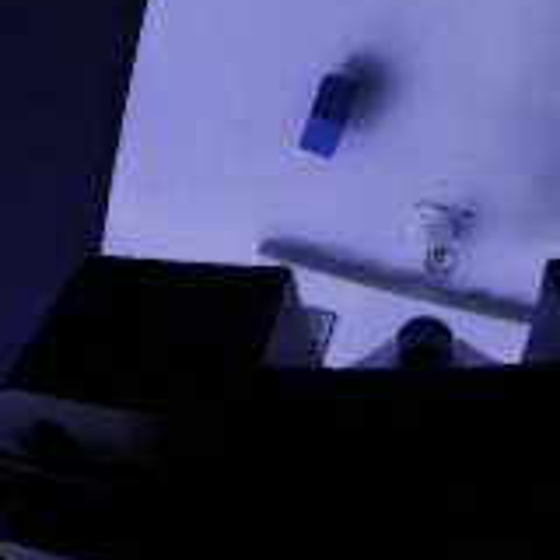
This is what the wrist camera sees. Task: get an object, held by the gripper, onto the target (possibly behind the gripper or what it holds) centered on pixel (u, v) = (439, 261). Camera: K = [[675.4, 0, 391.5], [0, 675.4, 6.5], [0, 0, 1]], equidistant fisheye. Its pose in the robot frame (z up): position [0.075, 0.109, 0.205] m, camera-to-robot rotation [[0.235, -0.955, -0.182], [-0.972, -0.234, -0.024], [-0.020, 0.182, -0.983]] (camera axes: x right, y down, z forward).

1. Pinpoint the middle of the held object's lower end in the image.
(424, 339)
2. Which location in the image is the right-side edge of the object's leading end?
(454, 337)
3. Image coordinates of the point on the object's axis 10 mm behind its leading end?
(425, 359)
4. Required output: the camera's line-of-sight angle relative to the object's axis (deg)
30 deg
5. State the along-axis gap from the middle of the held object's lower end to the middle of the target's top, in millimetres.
26.2 mm
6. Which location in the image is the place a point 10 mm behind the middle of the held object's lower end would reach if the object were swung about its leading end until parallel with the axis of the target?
(425, 364)
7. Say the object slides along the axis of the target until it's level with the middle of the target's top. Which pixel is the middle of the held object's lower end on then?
(422, 283)
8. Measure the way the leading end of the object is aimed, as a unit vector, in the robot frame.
[-0.15, -0.05, -0.99]
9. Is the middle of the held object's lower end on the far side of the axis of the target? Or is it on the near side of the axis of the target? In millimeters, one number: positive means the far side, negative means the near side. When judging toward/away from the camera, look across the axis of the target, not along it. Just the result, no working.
7.4
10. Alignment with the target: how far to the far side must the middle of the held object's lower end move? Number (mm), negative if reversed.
-7.4
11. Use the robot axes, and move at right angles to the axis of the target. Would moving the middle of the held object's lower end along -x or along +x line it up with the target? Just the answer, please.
+x
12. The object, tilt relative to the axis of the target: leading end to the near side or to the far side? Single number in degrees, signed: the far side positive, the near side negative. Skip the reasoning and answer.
9
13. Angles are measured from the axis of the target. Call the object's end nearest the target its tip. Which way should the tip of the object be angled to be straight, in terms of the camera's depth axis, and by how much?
Toward the camera, 9°
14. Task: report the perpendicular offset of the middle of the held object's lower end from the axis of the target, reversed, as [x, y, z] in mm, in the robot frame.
[8.6, -2.7, 0.0]
